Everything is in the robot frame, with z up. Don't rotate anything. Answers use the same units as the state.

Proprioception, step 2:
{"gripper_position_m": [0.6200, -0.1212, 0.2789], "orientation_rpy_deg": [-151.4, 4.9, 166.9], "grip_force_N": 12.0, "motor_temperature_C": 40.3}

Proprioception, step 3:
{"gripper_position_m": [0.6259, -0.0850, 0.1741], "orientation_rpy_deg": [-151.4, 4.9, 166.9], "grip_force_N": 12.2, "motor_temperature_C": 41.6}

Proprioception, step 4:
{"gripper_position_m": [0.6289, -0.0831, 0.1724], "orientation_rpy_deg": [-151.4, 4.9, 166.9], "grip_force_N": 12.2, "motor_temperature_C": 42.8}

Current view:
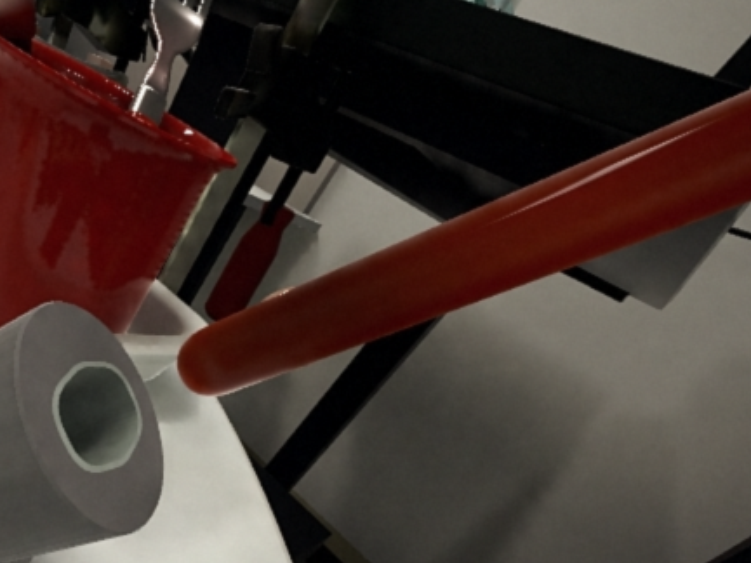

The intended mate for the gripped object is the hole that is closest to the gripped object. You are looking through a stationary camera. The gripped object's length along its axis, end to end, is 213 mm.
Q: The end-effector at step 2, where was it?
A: [0.6200, -0.1212, 0.2789]
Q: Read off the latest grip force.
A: 12.2 N
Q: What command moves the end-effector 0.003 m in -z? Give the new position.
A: [0.6289, -0.0831, 0.1694]
